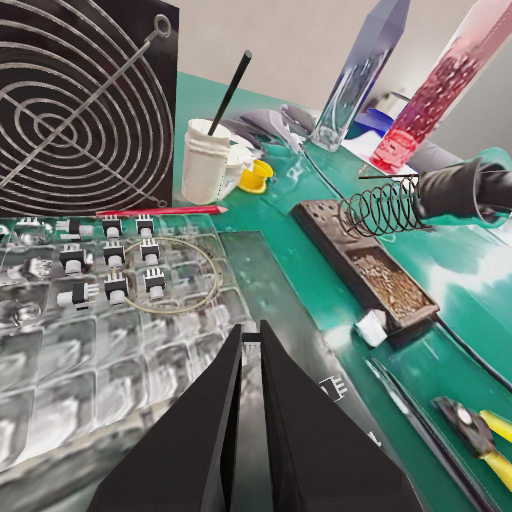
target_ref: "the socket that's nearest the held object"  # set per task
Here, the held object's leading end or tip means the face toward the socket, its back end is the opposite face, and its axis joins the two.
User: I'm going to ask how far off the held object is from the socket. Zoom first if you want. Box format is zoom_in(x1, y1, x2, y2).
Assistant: zoom_in(200, 290, 310, 400)
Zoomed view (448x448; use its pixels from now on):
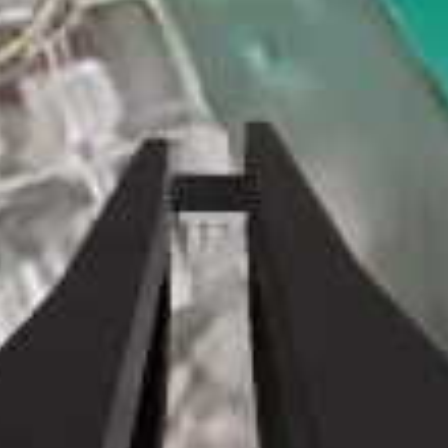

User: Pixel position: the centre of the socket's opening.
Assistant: [177, 199]

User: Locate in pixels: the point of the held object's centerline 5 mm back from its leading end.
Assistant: [206, 200]

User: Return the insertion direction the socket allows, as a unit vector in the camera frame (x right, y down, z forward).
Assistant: [-0.30, 0.65, 0.69]

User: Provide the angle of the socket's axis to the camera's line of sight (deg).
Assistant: 26

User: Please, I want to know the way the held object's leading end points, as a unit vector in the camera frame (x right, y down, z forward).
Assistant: [-0.25, 0.52, 0.82]

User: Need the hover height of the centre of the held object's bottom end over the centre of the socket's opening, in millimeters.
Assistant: 2.7

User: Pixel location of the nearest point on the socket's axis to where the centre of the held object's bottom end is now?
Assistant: [182, 191]

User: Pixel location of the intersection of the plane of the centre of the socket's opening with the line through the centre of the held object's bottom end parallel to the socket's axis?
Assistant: [191, 215]

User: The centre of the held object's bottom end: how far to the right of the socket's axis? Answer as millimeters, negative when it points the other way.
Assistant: 2.2

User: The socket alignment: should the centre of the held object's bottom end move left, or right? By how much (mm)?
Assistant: 2.2 mm left

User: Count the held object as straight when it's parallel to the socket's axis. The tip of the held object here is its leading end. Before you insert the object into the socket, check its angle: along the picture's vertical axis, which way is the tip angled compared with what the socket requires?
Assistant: Up

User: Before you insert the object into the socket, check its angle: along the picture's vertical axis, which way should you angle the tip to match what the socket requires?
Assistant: Down

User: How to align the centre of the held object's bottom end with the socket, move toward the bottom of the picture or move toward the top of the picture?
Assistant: Up

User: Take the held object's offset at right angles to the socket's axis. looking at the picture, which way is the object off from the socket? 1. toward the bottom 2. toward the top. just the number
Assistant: 1

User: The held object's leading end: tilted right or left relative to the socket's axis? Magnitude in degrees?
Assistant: 3° right
